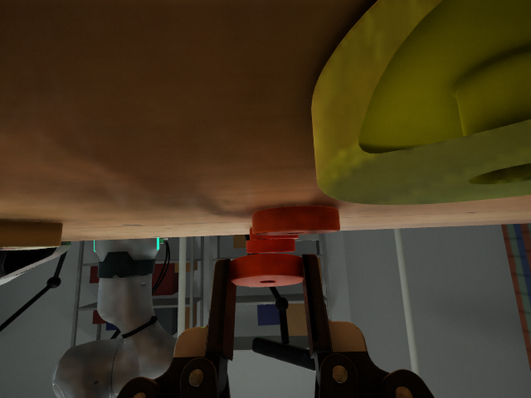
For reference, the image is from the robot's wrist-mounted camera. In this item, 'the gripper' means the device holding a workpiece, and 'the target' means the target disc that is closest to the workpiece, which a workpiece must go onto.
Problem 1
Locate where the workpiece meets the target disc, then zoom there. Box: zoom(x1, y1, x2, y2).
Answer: zoom(140, 120, 380, 360)
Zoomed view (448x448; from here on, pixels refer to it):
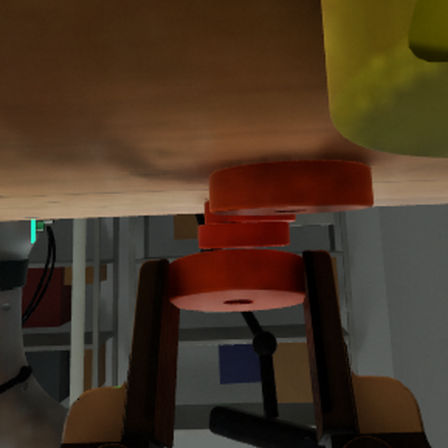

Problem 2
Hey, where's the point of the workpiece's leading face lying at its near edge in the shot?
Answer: [232, 248]

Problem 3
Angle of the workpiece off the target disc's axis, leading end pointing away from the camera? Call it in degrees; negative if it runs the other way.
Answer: +15

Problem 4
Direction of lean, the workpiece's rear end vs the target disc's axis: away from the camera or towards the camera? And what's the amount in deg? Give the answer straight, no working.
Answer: 15° towards

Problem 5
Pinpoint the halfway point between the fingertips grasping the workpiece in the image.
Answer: [237, 267]

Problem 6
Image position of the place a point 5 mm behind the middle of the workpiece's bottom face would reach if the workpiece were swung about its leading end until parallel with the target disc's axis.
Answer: [238, 285]

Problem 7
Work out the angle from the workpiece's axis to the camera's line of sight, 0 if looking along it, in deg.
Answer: 78

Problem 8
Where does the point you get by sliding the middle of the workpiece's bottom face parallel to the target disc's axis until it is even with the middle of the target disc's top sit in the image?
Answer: [235, 216]

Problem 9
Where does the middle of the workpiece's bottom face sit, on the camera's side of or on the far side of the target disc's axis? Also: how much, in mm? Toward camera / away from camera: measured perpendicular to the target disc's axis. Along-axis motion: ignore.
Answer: Can't tell exactly from this view: somewhere between 1.0 mm to the far side and 21.0 mm to the far side. A closer look or another angle would help.

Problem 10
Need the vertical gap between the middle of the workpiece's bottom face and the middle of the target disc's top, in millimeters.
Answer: 12.6

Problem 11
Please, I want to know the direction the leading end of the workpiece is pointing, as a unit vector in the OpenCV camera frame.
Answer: [-0.03, -0.90, 0.44]

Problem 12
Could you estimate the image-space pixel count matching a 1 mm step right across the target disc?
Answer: 4.3

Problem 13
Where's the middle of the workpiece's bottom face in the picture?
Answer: [237, 265]

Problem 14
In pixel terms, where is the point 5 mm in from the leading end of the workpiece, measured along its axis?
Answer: [238, 285]

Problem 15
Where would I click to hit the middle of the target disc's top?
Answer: [290, 211]

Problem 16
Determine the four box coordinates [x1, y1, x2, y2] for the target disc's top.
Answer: [209, 204, 374, 215]
